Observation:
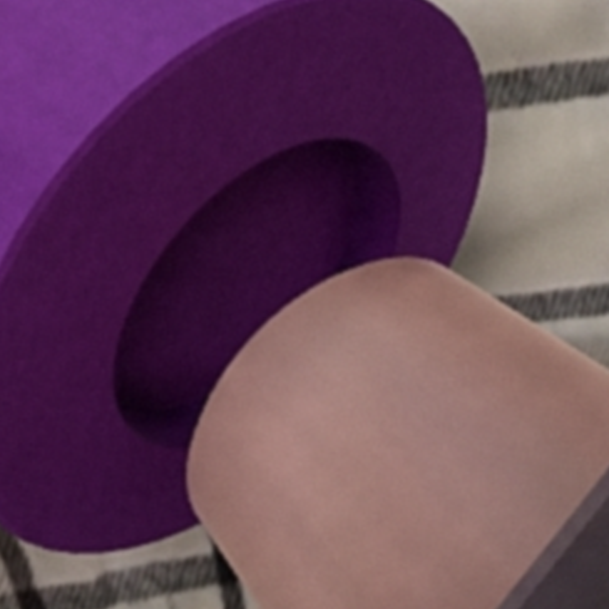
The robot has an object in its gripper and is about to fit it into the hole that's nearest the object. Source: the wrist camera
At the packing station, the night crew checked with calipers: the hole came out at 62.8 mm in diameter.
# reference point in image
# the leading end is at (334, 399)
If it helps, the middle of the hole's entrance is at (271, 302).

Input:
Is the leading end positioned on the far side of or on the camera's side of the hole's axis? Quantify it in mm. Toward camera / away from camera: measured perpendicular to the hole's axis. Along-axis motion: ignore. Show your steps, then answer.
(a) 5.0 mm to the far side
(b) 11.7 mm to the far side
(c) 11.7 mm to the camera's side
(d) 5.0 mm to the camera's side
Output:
Leading end at (334, 399), hole at (271, 302)
Gap along the axis ≈ 18.5 mm
Pushed straight in, it lands at (260, 337)
Its miss has a component of 15.1 px away from the camera
Scale that way ≈ 3.05 px/mm
Offset = 15.1 / 3.05 = 5.0 mm
=> a
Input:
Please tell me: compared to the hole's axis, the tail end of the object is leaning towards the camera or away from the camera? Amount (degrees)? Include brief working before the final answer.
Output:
Leading end at (334, 399)
30 mm back along its center line: (450, 511)
If it were straight, that would be at (463, 510)
The difference has a component of 7.4 px towards the camera
At about 1.8 px/mm, that's 7.4 / 1.8 = 4.1 mm
Its tail end leans asin(4.1 / 30) = 8° that way, so its leading end points away from the camera
=> Towards, 8°
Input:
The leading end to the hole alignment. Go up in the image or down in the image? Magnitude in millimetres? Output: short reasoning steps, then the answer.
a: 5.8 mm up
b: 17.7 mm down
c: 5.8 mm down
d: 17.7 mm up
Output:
Leading end at (334, 399), hole at (271, 302)
Gap along the axis ≈ 18.5 mm
Pushed straight in, it lands at (260, 337)
Its miss has a component of 33.5 px down in the image
Scale that way ≈ 5.81 px/mm
Offset = 33.5 / 5.81 = 5.8 mm
=> a
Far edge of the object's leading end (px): (398, 452)
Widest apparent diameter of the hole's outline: 372 px
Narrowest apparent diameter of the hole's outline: 199 px
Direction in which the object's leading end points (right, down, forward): [-0.68, -0.59, 0.44]
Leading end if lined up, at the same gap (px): (346, 365)
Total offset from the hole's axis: 7.6 mm
